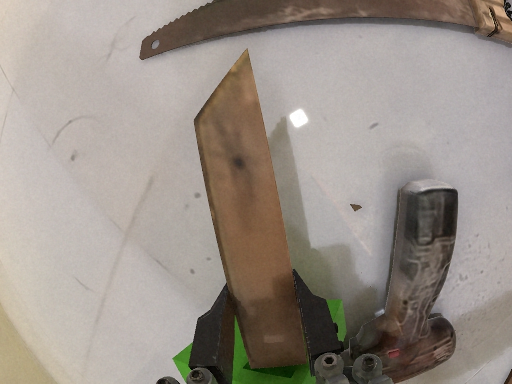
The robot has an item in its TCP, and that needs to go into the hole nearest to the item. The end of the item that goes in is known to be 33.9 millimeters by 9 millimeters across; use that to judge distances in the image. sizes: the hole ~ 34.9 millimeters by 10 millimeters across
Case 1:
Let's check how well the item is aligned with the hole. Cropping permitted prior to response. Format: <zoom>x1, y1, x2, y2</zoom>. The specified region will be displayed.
<zoom>170, 154, 400, 384</zoom>
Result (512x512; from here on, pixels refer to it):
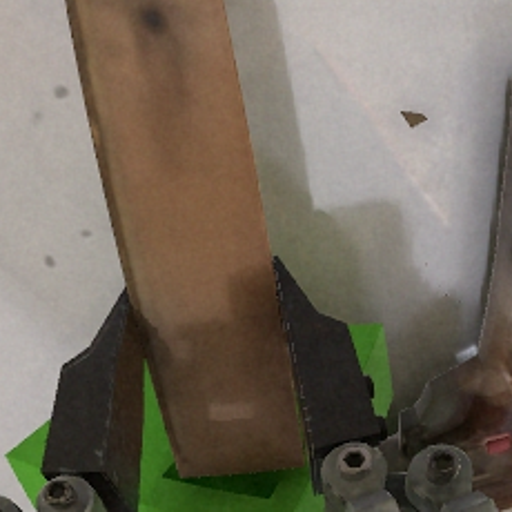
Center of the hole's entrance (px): (220, 477)
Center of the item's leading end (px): (242, 465)
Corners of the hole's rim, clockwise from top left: (178, 456), (284, 473), (269, 499), (160, 477)
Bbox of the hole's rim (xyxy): [160, 456, 284, 499]
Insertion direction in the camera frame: [0.25, 0.97, 0.05]
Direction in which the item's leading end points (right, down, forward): [0.19, 0.98, 0.04]
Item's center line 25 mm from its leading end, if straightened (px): (221, 399)
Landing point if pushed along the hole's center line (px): (245, 473)
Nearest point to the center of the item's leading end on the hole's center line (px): (217, 468)
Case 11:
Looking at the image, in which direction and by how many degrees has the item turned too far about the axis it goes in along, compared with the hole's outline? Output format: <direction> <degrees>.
counterclockwise 26
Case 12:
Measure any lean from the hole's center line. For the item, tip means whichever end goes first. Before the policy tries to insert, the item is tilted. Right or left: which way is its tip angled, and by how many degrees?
Left, 4 degrees
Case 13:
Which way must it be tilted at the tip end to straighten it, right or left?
right
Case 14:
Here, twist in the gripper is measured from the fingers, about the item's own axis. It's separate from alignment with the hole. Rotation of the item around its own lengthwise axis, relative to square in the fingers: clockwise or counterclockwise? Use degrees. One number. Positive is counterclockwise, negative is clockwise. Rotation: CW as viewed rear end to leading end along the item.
-2
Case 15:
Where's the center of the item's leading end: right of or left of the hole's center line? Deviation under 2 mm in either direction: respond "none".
Right
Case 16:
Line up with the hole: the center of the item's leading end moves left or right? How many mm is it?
6.9 mm left
